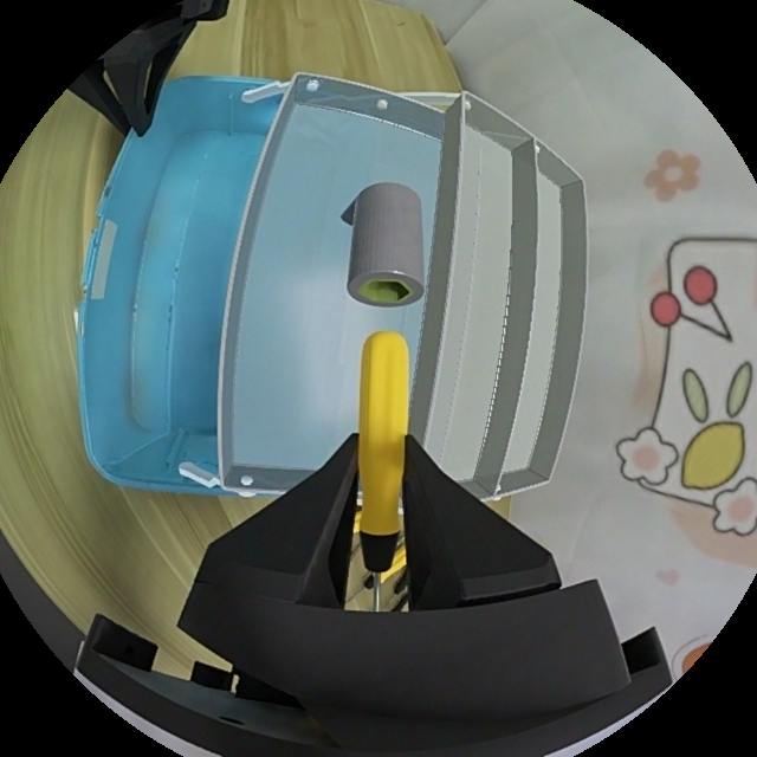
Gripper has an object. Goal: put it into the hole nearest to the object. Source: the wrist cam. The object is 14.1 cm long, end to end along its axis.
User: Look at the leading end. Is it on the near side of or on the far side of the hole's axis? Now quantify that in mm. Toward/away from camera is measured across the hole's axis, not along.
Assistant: 2 mm to the far side
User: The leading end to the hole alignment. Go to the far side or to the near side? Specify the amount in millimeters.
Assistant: 2 mm to the near side
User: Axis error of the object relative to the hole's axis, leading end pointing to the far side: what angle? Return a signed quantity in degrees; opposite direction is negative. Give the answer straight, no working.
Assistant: -2
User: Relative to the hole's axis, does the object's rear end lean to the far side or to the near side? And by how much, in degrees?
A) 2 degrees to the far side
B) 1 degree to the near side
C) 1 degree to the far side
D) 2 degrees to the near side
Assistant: A
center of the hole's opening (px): [385, 291]
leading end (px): [385, 333]
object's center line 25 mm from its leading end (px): [383, 396]
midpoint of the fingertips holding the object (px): [381, 445]
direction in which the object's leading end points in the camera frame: [0.03, -0.99, 0.15]
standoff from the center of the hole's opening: 18 mm
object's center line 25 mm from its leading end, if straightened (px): [383, 395]
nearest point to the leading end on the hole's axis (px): [384, 331]
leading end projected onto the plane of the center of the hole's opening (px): [386, 293]
